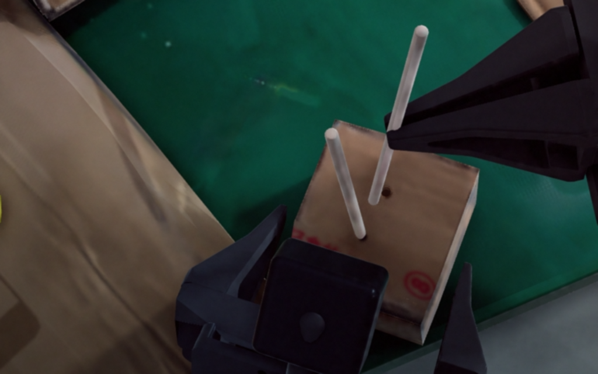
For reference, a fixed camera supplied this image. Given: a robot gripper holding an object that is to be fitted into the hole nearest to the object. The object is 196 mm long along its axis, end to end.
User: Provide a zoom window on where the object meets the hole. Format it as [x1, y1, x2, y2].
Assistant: [340, 150, 440, 250]
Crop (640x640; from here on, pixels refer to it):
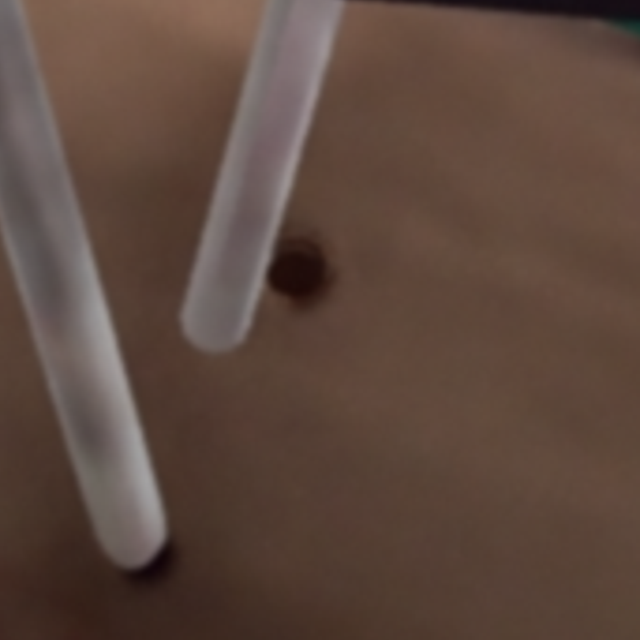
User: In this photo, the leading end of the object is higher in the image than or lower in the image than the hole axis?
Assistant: lower
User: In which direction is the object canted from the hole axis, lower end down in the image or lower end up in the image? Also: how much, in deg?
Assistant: down, 1 deg
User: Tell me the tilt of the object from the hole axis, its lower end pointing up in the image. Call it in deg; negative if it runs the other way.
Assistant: -1
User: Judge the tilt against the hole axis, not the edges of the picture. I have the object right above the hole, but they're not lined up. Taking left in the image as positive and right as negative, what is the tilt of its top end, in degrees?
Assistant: -5°
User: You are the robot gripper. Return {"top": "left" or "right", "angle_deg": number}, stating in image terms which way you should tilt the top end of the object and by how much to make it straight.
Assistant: {"top": "left", "angle_deg": 5}
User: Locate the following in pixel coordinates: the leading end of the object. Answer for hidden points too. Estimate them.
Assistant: (214, 323)
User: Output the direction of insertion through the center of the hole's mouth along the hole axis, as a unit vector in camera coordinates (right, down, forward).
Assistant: [0.06, 0.27, 0.96]
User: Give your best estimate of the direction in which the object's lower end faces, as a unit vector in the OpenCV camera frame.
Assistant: [-0.03, 0.28, 0.96]
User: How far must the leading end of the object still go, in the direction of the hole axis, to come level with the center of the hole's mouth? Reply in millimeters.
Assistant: 11 mm
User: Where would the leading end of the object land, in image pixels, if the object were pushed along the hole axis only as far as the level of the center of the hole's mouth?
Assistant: (215, 363)
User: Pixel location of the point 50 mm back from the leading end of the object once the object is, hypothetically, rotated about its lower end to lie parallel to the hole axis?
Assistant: (207, 125)
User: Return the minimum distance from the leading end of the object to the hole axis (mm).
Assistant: 9 mm
